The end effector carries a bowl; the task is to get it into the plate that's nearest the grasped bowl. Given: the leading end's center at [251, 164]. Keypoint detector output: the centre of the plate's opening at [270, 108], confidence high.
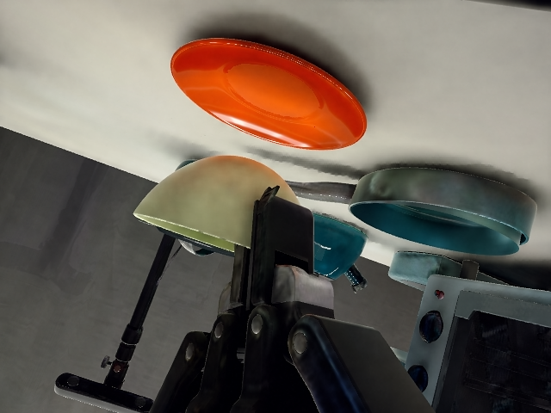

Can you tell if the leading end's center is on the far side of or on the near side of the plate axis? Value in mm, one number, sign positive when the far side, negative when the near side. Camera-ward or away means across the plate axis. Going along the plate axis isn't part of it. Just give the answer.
-5.0

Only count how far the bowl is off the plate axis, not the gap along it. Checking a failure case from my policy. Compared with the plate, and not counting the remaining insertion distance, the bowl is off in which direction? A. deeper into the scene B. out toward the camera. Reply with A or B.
B

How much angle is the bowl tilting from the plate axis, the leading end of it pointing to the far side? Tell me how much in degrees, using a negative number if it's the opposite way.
1
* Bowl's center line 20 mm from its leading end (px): [238, 203]
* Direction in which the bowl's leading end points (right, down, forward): [0.30, -0.93, 0.19]
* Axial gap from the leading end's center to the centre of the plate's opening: 32.5 mm
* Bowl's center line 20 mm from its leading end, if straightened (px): [237, 203]
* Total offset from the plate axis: 5.1 mm
